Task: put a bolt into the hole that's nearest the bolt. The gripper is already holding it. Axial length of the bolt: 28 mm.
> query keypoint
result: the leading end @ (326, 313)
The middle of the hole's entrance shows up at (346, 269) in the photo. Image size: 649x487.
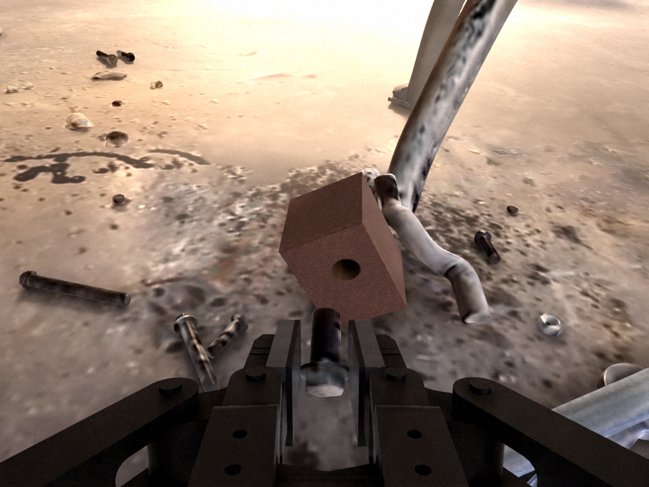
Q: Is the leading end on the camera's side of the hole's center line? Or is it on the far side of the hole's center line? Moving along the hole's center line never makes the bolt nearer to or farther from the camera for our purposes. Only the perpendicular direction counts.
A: Camera's side
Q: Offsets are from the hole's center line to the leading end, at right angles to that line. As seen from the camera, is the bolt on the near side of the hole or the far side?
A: near
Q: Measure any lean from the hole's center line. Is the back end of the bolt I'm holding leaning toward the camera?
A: No.
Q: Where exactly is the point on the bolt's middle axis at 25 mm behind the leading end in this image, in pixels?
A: (323, 382)
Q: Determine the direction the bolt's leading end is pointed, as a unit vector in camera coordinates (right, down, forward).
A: [0.05, -0.80, 0.59]
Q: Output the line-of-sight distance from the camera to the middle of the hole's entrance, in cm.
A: 19.0 cm
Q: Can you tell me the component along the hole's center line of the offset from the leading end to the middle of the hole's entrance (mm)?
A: 27.3 mm
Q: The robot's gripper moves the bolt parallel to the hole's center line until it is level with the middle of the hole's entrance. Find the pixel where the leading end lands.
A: (330, 265)
